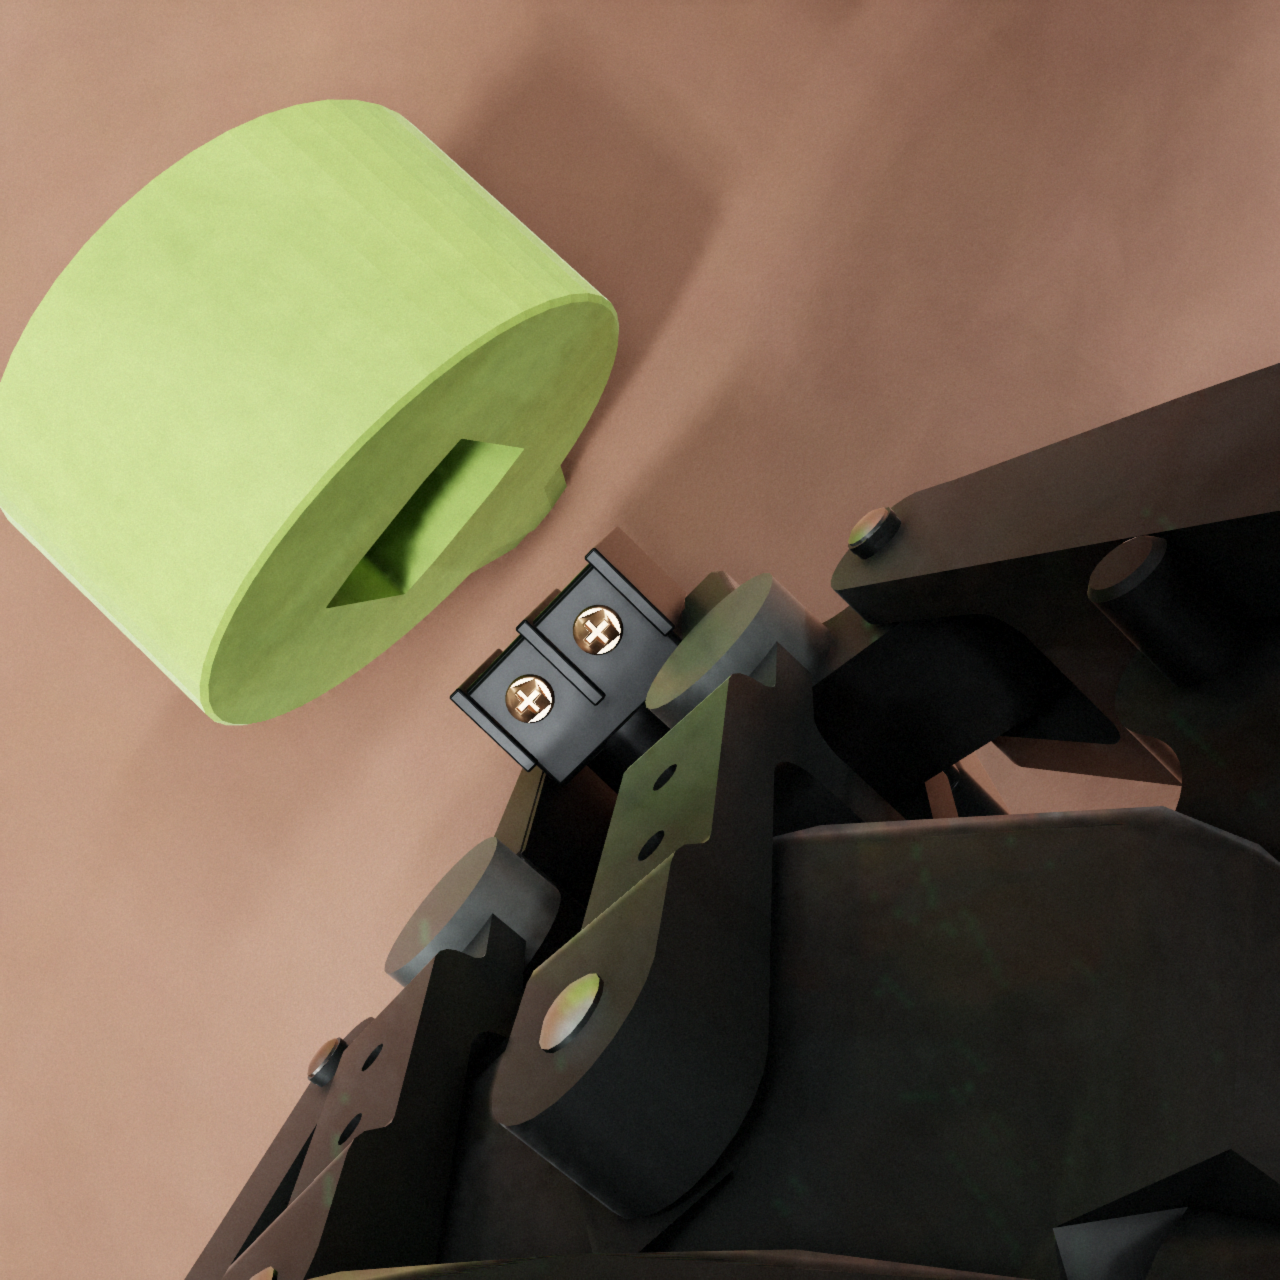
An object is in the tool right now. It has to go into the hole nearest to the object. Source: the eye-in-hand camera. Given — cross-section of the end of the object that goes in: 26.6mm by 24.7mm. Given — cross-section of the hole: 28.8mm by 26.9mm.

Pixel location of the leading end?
[537, 606]

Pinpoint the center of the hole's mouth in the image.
[430, 524]

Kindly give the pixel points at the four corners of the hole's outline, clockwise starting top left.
[458, 438], [526, 448], [407, 593], [321, 609]

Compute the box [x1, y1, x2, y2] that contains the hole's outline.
[321, 438, 526, 609]

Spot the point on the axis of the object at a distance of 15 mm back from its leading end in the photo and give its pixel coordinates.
[618, 685]

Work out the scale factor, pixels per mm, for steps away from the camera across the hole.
2.1

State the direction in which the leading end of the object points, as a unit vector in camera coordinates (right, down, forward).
[-0.72, -0.69, -0.08]

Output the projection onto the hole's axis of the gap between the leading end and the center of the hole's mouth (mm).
19.5

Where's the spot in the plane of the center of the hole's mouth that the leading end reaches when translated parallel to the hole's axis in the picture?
[431, 507]

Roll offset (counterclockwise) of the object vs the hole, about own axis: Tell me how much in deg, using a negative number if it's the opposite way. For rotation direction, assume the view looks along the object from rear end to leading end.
0

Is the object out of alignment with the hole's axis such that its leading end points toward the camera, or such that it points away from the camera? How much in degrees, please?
9 degrees toward

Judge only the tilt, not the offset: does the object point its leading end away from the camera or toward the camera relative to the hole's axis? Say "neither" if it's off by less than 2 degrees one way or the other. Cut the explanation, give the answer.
toward

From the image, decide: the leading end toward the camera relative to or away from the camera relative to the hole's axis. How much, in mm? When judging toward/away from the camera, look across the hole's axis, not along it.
5.2 mm toward

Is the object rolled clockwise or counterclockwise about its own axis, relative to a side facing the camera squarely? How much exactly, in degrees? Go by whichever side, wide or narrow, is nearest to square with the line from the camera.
15 degrees counterclockwise
